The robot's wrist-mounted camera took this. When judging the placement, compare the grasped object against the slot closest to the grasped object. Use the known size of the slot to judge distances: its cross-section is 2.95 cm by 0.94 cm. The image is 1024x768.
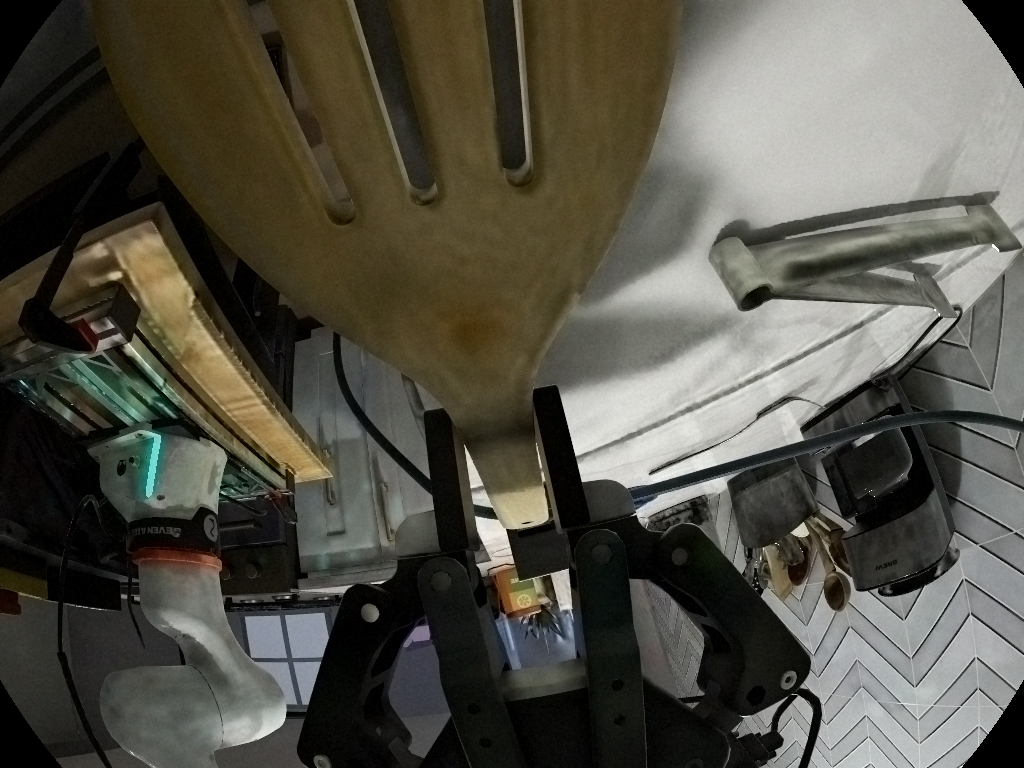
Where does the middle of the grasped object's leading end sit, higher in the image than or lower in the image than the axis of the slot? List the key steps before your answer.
Leading end at (526, 521), slot at (536, 527)
Gap along the axis ≈ 46.4 mm
Pushed straight in, it lands at (524, 531)
Its miss has a component of 3.3 px down in the image
Scale that way ≈ 1.27 px/mm
Offset = 3.3 / 1.27 = 2.6 mm
Answer: lower

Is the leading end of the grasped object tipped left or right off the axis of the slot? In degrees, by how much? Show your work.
Leading end at (526, 521)
50 mm back along its center line: (521, 505)
If it were straight, that would be at (528, 507)
The difference has a component of 7.1 px left
At about 1.86 px/mm, that's 7.1 / 1.86 = 3.8 mm
Its tail end leans asin(3.8 / 50) = 4° that way, so its leading end points right
Answer: 4 degrees right

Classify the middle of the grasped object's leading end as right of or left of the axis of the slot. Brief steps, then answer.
Leading end at (526, 521), slot at (536, 527)
Gap along the axis ≈ 46.4 mm
Pushed straight in, it lands at (524, 531)
Its miss has a component of 11.7 px left
Scale that way ≈ 1.31 px/mm
Offset = 11.7 / 1.31 = 8.9 mm
Answer: left

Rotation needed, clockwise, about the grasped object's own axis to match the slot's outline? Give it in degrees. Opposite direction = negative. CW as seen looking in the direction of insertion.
-3

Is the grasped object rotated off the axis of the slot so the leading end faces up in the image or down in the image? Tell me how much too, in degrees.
1 degree down

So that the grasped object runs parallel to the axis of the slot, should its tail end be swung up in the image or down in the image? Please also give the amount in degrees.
1 degree down

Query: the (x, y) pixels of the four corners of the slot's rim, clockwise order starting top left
(516, 526), (553, 517), (556, 528), (519, 538)

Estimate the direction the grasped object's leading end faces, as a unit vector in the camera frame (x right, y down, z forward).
[0.09, 0.49, 0.87]
